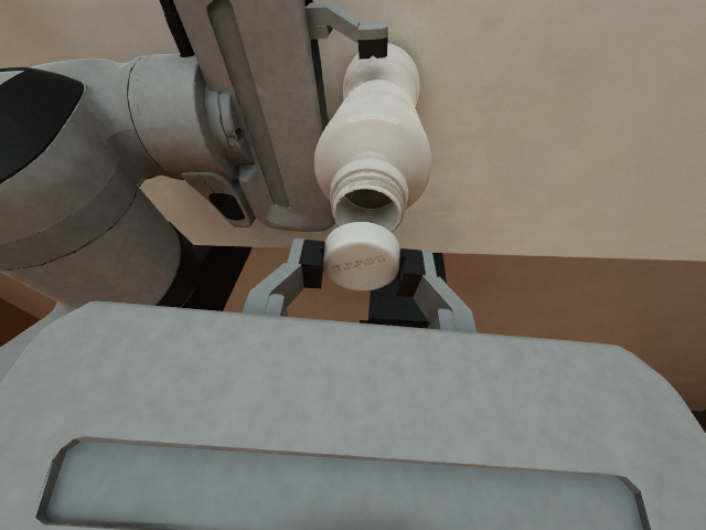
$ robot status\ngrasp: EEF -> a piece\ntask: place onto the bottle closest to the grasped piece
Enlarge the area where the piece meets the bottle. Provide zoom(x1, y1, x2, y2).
zoom(280, 150, 440, 310)
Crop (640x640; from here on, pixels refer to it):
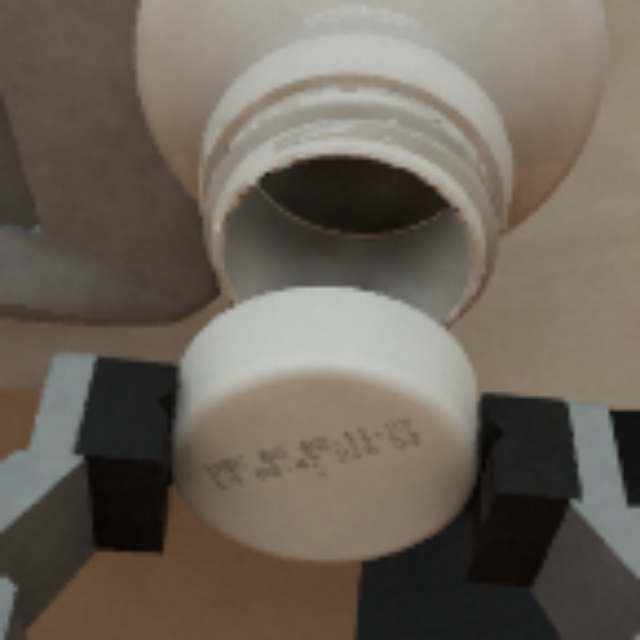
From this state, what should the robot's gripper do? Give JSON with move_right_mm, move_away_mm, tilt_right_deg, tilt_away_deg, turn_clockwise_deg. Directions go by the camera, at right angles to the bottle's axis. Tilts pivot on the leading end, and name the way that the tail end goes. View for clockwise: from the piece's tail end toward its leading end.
{"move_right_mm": 0.5, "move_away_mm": -17.8, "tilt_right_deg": -3, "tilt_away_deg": 1, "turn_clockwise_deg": 0}
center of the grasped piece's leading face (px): (325, 400)
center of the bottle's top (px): (345, 264)
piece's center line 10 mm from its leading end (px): (323, 458)
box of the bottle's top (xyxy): [209, 145, 486, 363]
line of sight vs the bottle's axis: 40°
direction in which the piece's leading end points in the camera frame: [0.05, -0.75, 0.66]
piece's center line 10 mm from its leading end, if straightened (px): (318, 459)
